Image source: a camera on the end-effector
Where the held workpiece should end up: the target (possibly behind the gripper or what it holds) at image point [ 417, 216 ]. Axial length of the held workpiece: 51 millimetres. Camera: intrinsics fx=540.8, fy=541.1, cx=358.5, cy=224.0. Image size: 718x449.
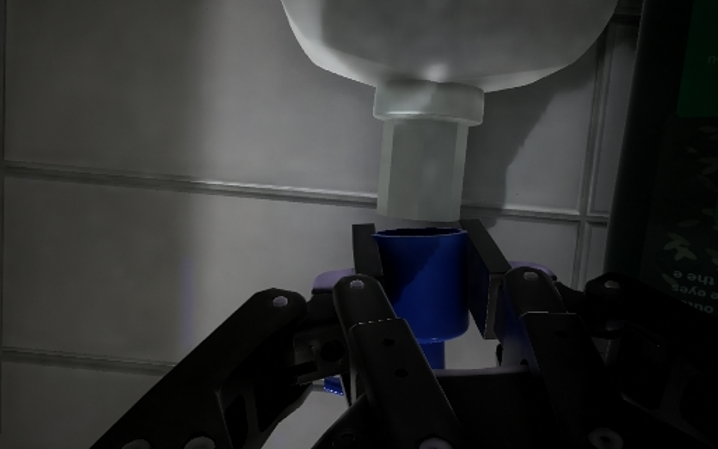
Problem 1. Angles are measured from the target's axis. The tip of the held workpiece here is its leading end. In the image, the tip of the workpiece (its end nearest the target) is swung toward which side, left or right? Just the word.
left
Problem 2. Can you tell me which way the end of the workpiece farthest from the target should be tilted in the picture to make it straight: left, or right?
Left
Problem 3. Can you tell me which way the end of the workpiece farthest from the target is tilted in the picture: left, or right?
Right
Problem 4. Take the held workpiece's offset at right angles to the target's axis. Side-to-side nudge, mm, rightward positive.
-1 mm
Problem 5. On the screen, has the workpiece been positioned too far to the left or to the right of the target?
It has been positioned too far to the right.
